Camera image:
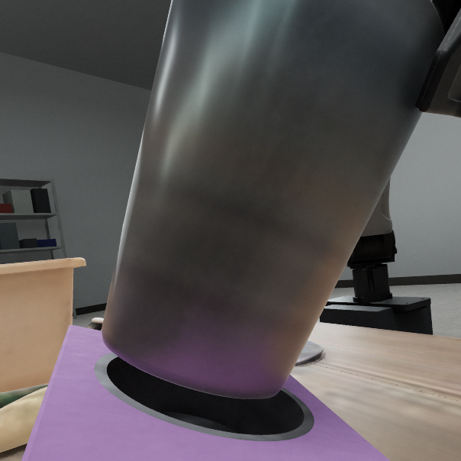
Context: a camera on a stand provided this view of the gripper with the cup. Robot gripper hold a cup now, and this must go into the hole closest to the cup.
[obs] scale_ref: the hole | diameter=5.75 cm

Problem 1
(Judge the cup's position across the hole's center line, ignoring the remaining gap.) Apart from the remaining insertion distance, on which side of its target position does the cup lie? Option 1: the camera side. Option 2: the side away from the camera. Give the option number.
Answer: 1
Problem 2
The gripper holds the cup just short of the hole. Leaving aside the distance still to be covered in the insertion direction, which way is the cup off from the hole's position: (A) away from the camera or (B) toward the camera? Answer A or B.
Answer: B
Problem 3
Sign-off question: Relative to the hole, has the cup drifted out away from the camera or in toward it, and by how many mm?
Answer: In toward the camera, 4.4 mm
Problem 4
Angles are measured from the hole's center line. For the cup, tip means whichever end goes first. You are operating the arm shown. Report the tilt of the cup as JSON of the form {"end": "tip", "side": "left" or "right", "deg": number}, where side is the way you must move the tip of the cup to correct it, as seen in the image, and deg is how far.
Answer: {"end": "tip", "side": "right", "deg": 3}
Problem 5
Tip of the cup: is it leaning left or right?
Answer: Left.
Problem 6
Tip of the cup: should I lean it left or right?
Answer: Right.
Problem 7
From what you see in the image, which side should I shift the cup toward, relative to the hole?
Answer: The right
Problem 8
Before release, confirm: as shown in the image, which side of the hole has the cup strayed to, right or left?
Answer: Left
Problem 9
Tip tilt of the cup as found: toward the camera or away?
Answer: As found, the tip is tilted 2° toward the camera.
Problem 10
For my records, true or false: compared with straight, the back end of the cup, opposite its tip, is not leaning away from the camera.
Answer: False
